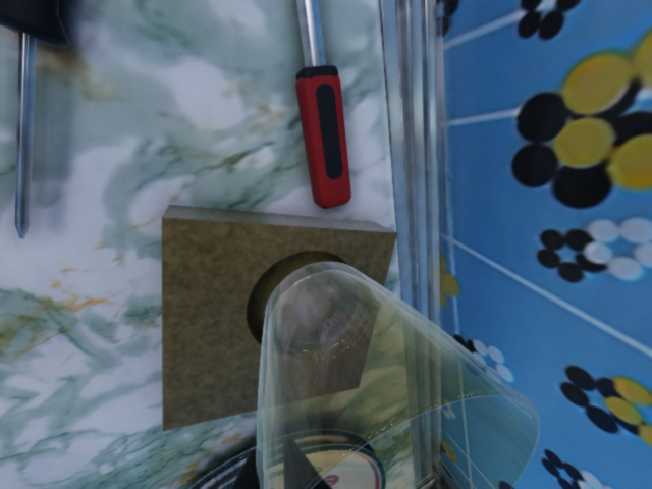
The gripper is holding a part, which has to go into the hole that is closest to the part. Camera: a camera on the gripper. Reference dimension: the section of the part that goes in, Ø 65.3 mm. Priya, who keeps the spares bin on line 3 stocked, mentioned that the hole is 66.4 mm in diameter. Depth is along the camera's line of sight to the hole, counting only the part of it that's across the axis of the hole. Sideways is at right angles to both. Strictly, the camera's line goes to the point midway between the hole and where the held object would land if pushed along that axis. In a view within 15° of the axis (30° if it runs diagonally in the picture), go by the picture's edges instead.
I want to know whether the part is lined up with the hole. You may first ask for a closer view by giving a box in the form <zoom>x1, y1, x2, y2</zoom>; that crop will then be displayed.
<zoom>130, 89, 530, 489</zoom>
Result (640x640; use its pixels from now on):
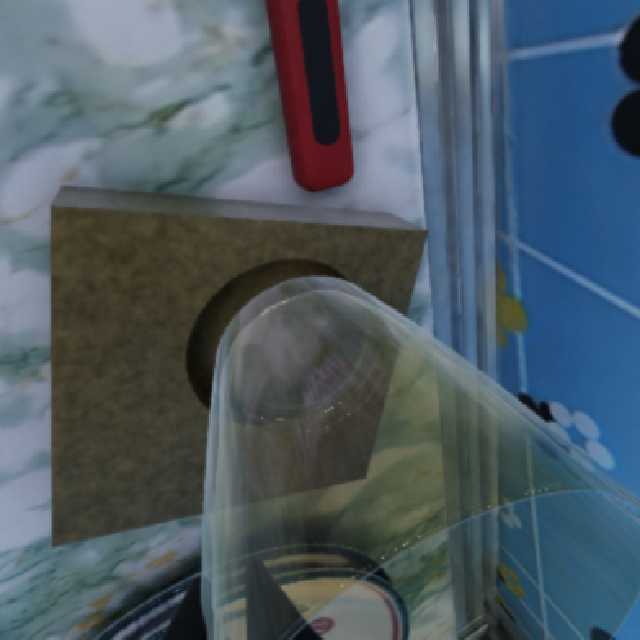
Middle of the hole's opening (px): (282, 346)
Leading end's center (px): (303, 352)
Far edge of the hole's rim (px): (321, 402)
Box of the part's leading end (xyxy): [216, 274, 382, 420]
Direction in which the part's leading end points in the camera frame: [-0.30, -0.37, 0.88]
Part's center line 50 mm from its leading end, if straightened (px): (376, 457)
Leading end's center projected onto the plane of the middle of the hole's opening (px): (299, 345)
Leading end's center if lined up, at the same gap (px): (286, 352)
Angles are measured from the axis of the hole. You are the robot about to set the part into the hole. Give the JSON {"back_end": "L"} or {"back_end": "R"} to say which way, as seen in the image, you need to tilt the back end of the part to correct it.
{"back_end": "R"}
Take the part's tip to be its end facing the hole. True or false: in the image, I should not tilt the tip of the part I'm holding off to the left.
False
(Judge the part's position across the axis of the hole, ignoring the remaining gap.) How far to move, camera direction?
4.0 mm toward the camera.
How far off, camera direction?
4.0 mm too far from the camera.
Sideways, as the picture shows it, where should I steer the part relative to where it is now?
Further left
